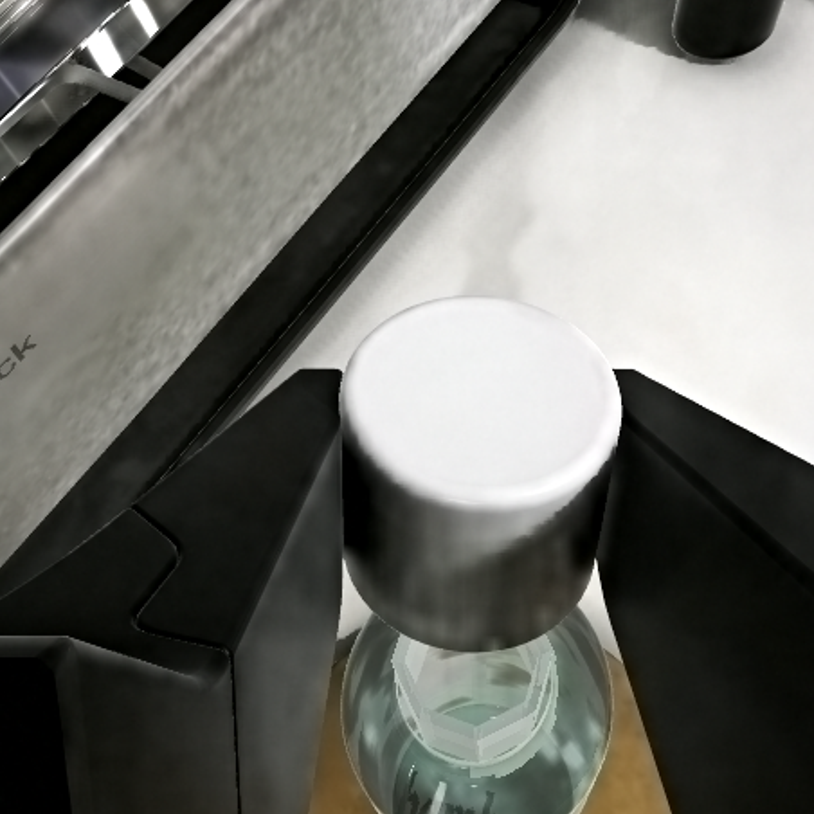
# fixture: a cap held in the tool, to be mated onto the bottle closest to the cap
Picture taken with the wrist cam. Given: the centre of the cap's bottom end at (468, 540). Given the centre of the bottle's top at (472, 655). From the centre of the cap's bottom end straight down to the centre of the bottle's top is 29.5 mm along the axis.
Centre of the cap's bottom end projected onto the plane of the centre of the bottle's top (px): (473, 622)

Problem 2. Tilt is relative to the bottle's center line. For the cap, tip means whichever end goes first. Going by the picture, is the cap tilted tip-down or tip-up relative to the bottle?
tip-down

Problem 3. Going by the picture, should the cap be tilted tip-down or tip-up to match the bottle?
tip-up
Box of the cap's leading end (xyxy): [342, 442, 593, 655]

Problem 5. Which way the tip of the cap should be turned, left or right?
It should be turned to the right.

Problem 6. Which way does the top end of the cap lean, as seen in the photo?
Right
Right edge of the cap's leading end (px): (593, 543)

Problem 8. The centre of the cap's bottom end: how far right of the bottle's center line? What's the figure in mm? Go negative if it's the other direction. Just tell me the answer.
0.2

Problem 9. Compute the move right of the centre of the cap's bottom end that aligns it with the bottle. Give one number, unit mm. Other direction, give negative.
-0.2
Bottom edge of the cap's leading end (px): (473, 655)

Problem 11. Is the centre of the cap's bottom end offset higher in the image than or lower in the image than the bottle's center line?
Higher
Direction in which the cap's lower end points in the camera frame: [-0.01, 0.72, 0.70]
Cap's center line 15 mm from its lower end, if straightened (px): (464, 482)
